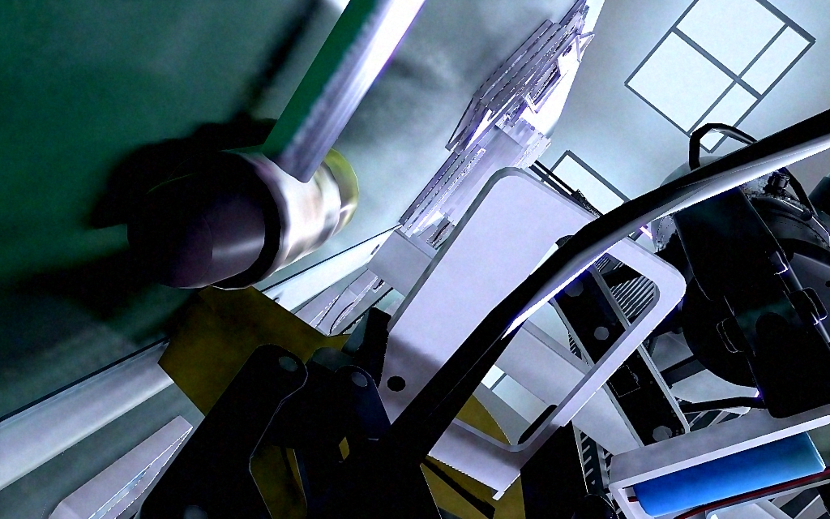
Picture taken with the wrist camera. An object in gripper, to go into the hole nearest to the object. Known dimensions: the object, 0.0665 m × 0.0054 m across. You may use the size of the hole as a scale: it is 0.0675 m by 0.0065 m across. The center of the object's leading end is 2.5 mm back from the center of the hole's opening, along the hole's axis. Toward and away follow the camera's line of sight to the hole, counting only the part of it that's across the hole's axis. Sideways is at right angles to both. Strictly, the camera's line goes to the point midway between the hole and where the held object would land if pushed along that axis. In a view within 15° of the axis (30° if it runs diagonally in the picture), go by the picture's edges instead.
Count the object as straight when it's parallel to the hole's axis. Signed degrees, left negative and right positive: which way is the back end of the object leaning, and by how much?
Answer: -4.7°
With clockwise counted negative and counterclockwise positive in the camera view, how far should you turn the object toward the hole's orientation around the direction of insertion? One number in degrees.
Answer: -15.7°
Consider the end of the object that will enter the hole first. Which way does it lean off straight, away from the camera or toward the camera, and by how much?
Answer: Toward the camera, 3.0°
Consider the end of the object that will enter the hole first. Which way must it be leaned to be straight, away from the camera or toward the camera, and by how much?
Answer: Away from the camera, 3.0°
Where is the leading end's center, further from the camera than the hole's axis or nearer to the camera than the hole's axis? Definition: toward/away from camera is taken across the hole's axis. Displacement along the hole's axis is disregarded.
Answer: nearer
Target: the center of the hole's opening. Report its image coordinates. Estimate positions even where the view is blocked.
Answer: (418, 451)
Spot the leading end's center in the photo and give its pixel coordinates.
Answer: (415, 453)
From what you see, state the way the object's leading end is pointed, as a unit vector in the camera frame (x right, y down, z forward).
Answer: [-0.53, 0.77, 0.37]
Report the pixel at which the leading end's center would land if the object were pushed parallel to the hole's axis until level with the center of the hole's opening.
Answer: (411, 457)
